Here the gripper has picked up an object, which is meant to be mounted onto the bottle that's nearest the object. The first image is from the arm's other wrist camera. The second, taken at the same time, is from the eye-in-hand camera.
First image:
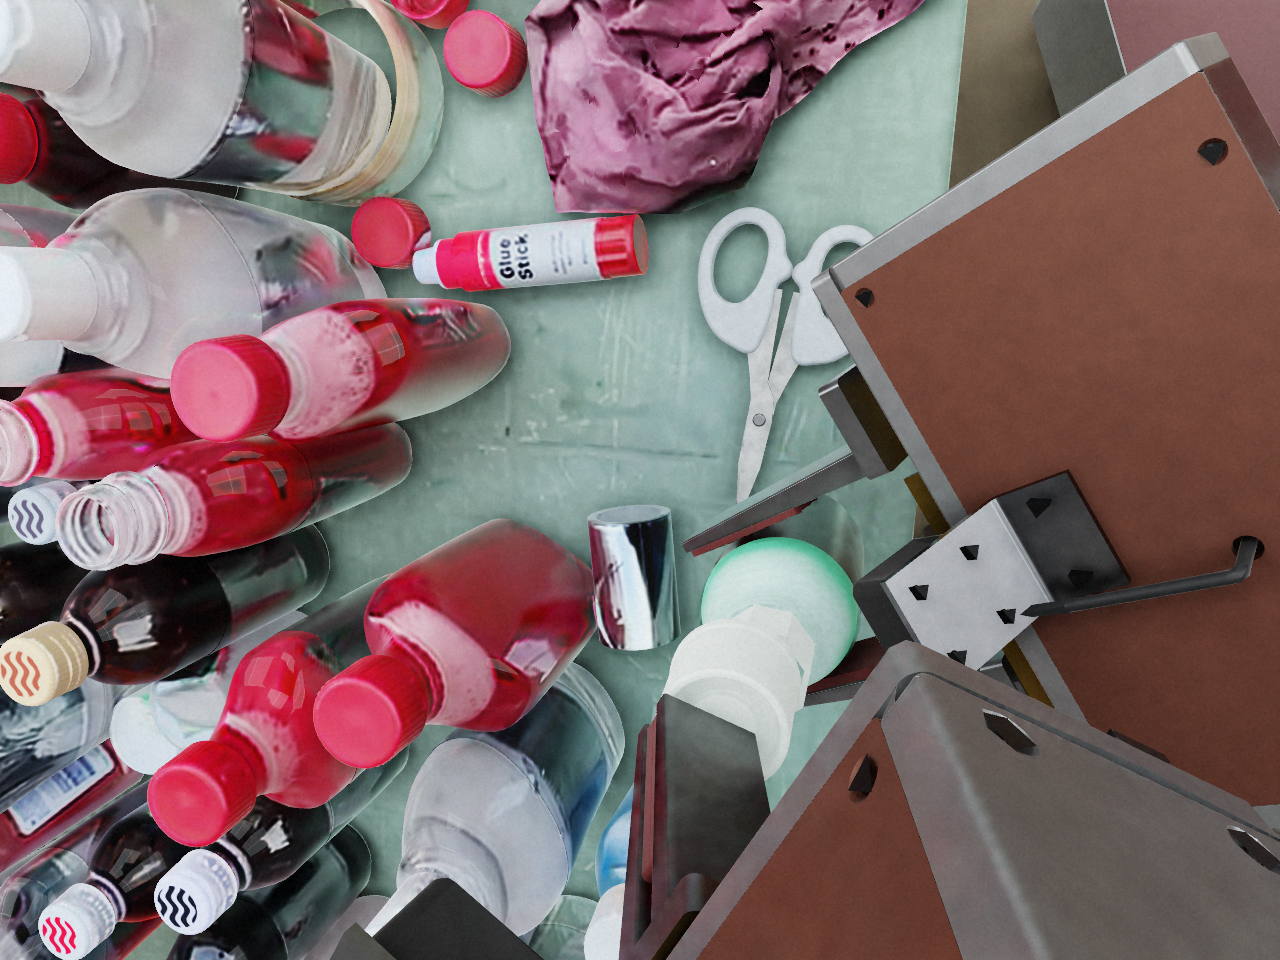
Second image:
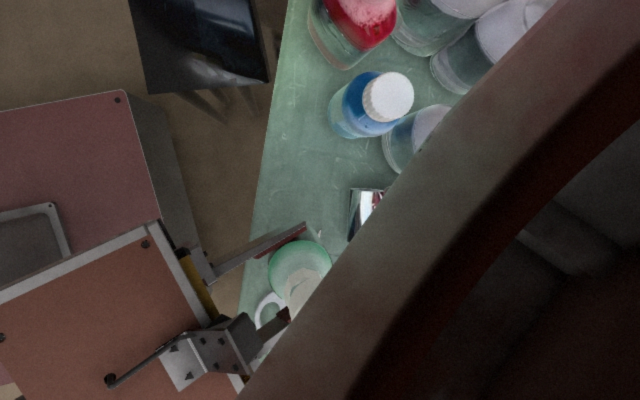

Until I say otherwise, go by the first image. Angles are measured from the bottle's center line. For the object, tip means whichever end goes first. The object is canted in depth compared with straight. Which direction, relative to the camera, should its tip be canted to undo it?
Away from the camera
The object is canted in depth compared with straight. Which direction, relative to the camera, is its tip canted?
Toward the camera
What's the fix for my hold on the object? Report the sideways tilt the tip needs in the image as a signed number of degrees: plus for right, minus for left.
2.6°
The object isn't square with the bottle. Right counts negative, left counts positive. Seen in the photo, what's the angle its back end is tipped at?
-2.6°
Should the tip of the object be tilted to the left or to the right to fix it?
The tip should be tilted to the right.
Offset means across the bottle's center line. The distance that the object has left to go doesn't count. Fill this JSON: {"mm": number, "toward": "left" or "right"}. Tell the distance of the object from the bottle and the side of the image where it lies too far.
{"mm": 5.0, "toward": "left"}
